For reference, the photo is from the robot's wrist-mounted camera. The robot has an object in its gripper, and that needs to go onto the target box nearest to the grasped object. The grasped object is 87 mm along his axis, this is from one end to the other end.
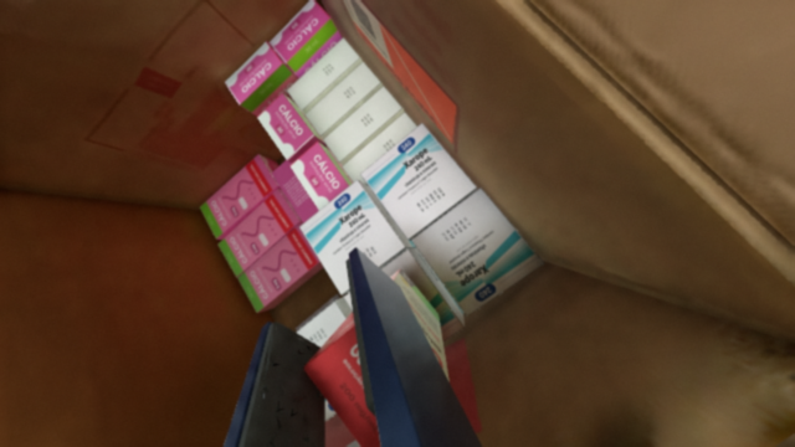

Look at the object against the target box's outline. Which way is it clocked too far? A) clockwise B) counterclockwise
B
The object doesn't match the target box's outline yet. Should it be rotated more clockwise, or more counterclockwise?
It should be rotated more clockwise.
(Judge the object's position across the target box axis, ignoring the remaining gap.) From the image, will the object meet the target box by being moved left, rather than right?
Yes
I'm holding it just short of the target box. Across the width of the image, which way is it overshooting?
To the right.
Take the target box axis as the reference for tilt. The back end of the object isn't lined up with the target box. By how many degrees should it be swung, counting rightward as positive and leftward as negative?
-7.2°
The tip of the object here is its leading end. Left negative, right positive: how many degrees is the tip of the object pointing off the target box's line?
-7.2°
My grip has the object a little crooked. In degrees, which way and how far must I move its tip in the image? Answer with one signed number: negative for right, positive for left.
-7.2°
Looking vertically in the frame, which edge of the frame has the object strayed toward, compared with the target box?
The top edge
